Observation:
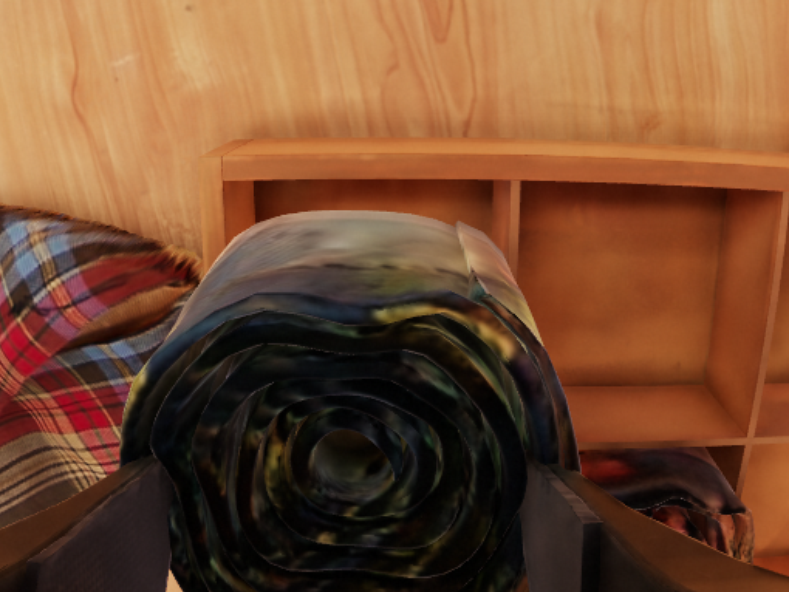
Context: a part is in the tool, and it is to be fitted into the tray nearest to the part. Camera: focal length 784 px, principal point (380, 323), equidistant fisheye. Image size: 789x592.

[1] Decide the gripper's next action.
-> Tilt the part's rear end 3 degrees toward the camera, pivoting on its leading end. Then guide it straight in.
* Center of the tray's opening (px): (367, 318)
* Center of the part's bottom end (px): (362, 363)
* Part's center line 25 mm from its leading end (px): (358, 412)
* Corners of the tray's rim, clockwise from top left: (222, 179), (512, 178), (499, 444), (239, 441)
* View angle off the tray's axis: 19 degrees
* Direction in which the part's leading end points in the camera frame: [0.01, -0.38, 0.93]
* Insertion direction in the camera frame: [0.03, -0.32, 0.95]
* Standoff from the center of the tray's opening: 33.6 mm
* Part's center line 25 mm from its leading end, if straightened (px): (356, 406)
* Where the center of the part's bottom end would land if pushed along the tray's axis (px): (368, 320)
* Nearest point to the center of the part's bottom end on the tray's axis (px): (360, 361)
